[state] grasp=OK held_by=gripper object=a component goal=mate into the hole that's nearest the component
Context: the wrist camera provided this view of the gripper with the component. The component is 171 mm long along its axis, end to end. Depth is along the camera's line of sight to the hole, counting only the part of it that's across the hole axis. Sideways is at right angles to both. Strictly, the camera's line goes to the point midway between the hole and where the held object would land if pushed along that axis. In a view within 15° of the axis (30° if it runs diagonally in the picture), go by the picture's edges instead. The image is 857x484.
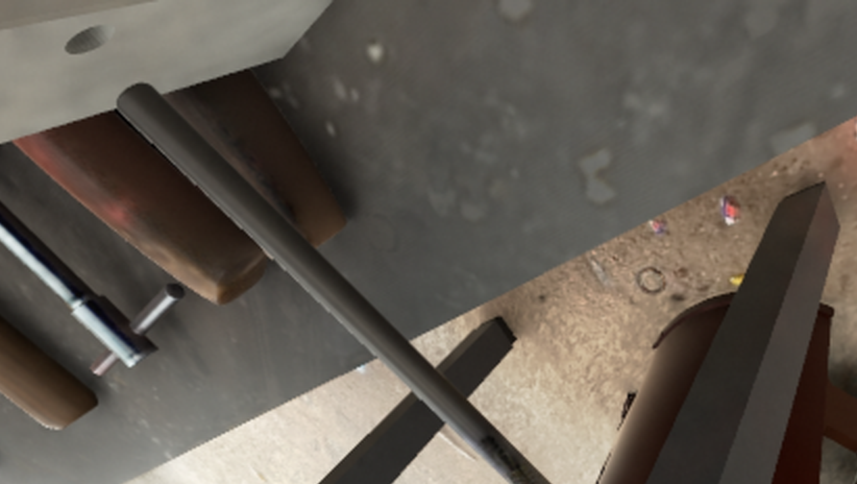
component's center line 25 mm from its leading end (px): (299, 262)
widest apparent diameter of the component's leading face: 42 px
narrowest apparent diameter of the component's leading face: 19 px

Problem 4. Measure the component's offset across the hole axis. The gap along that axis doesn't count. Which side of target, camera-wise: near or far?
Near.

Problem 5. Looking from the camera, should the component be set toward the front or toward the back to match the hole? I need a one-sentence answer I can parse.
It should be set toward the back.
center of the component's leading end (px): (130, 93)

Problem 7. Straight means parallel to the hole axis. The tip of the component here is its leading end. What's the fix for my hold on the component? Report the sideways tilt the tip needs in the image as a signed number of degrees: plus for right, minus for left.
6°

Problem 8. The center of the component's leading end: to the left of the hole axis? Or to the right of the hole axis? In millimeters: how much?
0.4 mm left

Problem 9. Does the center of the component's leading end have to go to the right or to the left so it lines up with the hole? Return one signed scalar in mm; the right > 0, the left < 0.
0.4

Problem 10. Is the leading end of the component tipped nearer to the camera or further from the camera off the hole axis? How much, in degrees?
6° further
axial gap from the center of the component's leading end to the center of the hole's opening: 7.2 mm
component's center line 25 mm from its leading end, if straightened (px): (283, 275)
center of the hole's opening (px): (90, 39)
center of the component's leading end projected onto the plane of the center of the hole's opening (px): (77, 29)
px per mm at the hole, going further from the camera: 3.7
